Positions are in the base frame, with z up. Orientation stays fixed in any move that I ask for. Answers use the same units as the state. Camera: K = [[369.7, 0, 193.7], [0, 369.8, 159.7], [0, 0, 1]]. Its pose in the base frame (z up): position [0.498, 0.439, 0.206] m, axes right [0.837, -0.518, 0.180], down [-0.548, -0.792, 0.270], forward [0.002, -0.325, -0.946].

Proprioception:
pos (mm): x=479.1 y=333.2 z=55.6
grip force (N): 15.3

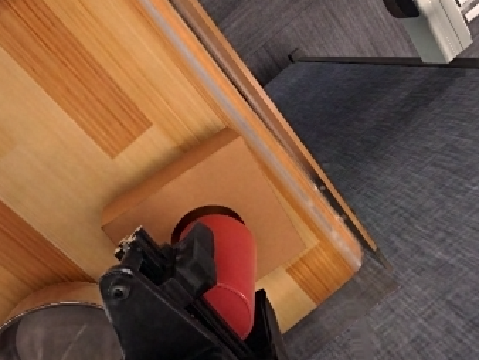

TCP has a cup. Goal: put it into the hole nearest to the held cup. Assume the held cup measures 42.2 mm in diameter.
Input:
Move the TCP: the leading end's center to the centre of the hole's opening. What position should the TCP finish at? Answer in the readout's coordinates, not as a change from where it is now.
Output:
x=478.3 y=336.9 z=49.8
